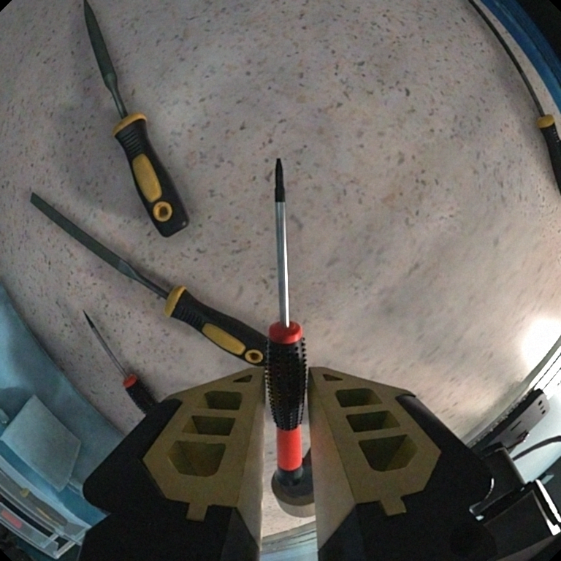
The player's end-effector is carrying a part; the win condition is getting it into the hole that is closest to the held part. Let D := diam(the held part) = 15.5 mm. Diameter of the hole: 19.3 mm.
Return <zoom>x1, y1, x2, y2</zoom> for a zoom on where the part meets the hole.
<zoom>250, 400, 360, 510</zoom>
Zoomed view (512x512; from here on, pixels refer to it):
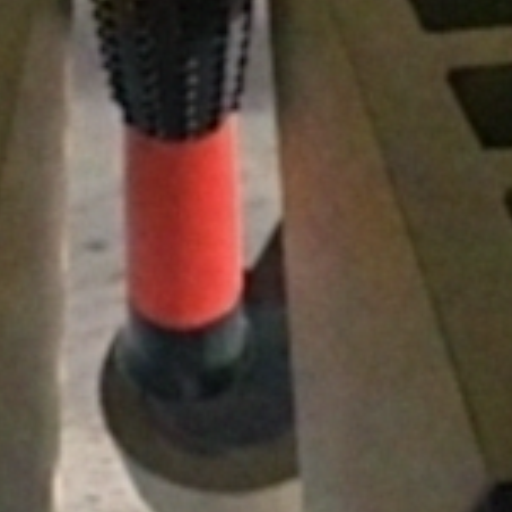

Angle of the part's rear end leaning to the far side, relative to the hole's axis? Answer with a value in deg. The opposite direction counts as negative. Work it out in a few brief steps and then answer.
If it were straight, the part would be seen about 29° from end-on
It's seen about 28° from end-on
Its rear end leans 29 - 28 = 1° to the near side, so its leading end points to the far side
Answer: -1

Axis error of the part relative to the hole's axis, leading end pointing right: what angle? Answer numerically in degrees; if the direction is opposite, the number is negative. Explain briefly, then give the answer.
Leading end at (185,353)
50 mm back along its center line: (177,91)
If it were straight, that would be at (107,94)
The difference has a component of 68.3 px right
At about 11.44 px/mm, that's 68.3 / 11.44 = 6.0 mm
Its rear end leans asin(6.0 / 50) = 7° that way, so its leading end points left
Answer: -7

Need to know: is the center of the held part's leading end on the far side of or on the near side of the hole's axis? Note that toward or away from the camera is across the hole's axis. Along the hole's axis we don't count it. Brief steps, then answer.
Leading end at (185,353), hole at (235,375)
Gap along the axis ≈ 0.8 mm
Pushed straight in, it lands at (186,356)
Its miss has a component of 30.7 px to the far side
Scale that way ≈ 7.16 px/mm
Offset = 30.7 / 7.16 = 4.3 mm
Answer: Far side
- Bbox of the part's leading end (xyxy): [117, 300, 252, 409]
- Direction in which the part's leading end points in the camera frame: [0.04, 0.94, 0.34]
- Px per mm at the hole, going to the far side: 7.2
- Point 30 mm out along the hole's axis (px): (201,243)
